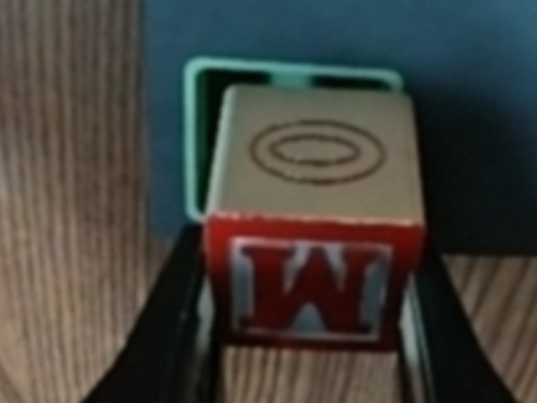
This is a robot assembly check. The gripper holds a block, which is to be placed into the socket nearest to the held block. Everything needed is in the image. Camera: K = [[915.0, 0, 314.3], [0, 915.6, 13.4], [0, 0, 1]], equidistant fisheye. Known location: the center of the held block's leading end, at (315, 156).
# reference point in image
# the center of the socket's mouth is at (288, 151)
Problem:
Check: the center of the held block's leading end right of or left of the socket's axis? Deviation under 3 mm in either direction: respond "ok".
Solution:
Right
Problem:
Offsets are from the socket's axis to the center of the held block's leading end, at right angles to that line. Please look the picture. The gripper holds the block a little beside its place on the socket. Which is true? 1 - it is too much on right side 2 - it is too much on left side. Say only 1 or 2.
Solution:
1
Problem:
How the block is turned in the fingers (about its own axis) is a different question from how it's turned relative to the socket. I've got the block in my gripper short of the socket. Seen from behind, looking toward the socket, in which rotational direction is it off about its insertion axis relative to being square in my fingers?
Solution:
Clockwise
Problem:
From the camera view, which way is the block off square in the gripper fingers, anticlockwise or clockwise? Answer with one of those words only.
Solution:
clockwise
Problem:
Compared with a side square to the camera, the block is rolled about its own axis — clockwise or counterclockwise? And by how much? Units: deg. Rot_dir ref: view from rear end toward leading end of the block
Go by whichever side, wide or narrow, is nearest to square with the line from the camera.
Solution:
1 deg clockwise
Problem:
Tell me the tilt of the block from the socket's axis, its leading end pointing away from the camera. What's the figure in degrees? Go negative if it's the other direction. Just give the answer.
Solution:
-4
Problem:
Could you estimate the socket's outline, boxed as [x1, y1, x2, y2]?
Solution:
[194, 65, 394, 226]
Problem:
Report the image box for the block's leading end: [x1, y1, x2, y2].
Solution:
[225, 81, 413, 221]
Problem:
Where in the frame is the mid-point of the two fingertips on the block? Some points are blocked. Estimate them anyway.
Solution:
(308, 253)
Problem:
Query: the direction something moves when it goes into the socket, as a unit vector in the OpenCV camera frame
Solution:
[0.01, -0.49, 0.87]
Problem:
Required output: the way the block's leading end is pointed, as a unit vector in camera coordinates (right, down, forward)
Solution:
[0.02, -0.54, 0.84]
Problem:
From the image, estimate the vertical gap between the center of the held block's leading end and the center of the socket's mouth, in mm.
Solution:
1.2
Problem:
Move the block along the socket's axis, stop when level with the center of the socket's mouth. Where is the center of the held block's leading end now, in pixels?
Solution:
(315, 151)
